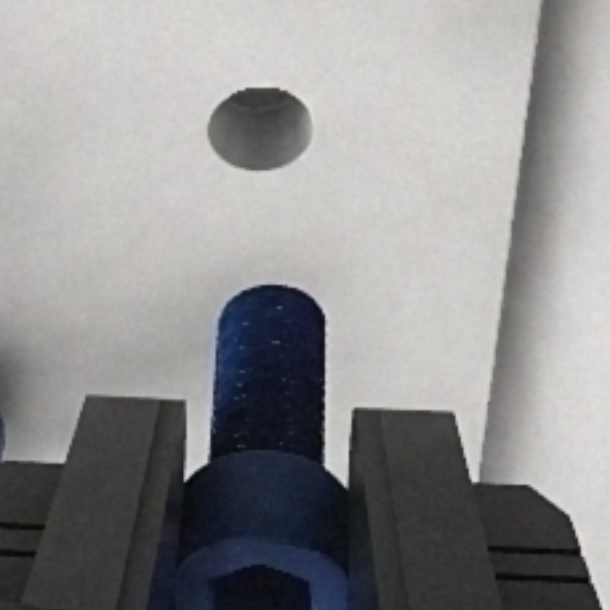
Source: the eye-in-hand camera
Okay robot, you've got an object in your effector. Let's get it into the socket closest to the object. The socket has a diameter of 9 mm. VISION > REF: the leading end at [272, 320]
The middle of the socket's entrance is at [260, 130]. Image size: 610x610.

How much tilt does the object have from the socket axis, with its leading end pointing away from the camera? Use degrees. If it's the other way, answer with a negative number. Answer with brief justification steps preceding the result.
If it were straight, the object would be seen about 43° from end-on
It's seen about 41° from end-on
Its back end leans 43 - 41 = 2° closer to the camera, so its leading end points farther from the camera
Final answer: 2
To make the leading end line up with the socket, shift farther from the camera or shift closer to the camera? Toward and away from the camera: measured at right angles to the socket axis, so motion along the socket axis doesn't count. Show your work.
Leading end at [272, 320], socket at [260, 130]
Gap along the axis ≈ 26.7 mm
Pushed straight in, it lands at [260, 108]
Its miss has a component of 22.4 px closer to the camera
Scale that way ≈ 9.03 px/mm
Offset = 22.4 / 9.03 = 2.5 mm
Final answer: farther
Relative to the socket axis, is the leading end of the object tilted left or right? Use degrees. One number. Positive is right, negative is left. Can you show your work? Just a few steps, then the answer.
Leading end at [272, 320]
20 mm back along its center line: [264, 511]
If it were straight, that would be at [282, 517]
The difference has a component of 17.9 px left
At about 14.31 px/mm, that's 17.9 / 14.31 = 1.3 mm
Its back end leans asin(1.3 / 20) = 4° that way, so its leading end points right
Final answer: 4
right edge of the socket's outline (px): [313, 127]
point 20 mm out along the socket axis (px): [269, 285]
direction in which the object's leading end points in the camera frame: [0.04, -0.55, 0.83]
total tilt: 4°
